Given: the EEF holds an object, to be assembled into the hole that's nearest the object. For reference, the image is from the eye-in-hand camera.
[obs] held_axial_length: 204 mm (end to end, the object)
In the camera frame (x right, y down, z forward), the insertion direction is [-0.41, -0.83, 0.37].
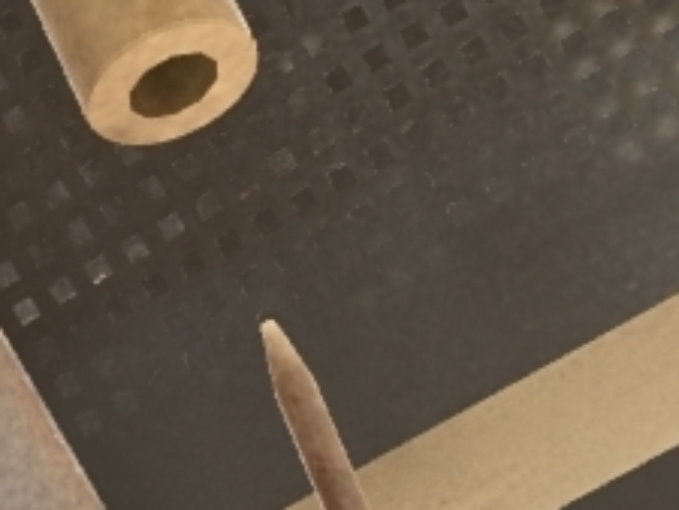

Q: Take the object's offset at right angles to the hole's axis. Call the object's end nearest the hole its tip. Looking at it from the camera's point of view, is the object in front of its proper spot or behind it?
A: behind

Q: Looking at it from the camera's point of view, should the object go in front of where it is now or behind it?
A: front

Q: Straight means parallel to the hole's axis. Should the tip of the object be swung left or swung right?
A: It should be swung left.

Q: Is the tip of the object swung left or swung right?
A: It's swung right.

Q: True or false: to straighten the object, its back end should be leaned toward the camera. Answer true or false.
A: false

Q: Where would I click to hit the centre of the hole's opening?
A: [173, 85]

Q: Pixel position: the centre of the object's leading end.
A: [268, 325]

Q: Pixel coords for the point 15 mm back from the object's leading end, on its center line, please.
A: [316, 442]

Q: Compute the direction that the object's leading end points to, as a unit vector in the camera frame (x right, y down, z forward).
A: [-0.34, -0.79, 0.51]

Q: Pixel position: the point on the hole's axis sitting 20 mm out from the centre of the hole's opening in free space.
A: [249, 240]
